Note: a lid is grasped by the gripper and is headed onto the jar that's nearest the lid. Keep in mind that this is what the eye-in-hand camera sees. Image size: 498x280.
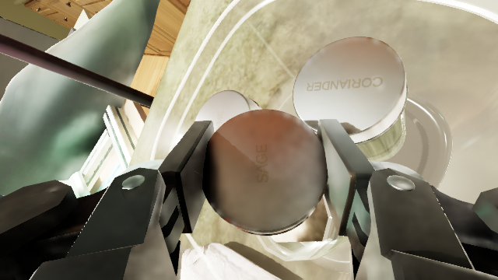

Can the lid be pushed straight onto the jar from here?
No. Swing the lid's tail end 10° toward the bottom of the picture and 26° to the far side, pivoting on its leading end. Move the lid 15 mm toward the bottom of the picture and 3 mm to the near side. Then guide it straight on.
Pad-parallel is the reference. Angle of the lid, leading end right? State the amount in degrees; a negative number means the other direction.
3
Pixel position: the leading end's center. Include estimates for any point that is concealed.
[264, 174]
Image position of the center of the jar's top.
[286, 212]
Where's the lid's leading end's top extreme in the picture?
[267, 124]
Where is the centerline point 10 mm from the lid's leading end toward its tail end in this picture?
[262, 167]
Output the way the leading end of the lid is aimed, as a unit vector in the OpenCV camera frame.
[0.13, 0.40, 0.91]
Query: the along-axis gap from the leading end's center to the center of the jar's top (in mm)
15 mm
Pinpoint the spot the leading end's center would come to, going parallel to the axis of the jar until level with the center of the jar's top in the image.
[281, 177]
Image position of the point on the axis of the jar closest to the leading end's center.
[268, 214]
